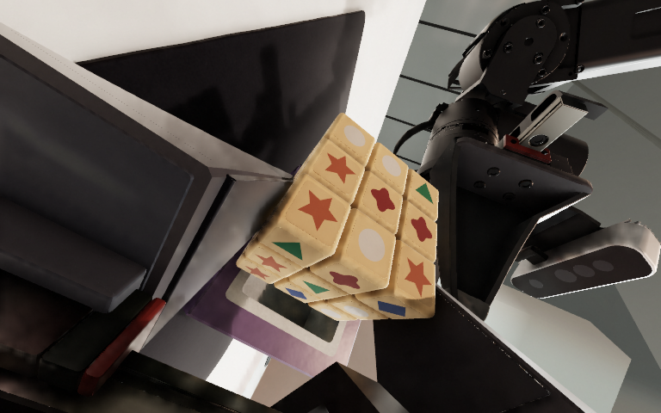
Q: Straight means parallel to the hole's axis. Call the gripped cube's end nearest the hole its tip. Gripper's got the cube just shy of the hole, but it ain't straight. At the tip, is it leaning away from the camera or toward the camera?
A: Away

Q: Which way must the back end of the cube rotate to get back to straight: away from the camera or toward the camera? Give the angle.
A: Away from the camera, 4°

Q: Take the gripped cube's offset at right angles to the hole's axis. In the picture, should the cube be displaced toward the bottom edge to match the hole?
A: Yes

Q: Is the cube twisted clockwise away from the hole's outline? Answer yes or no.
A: No

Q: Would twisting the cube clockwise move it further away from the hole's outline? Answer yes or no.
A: No

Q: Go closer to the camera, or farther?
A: Farther.

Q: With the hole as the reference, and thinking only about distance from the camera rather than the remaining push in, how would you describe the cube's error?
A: Closer to the camera than the target

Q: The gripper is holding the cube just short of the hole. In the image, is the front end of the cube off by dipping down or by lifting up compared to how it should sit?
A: down
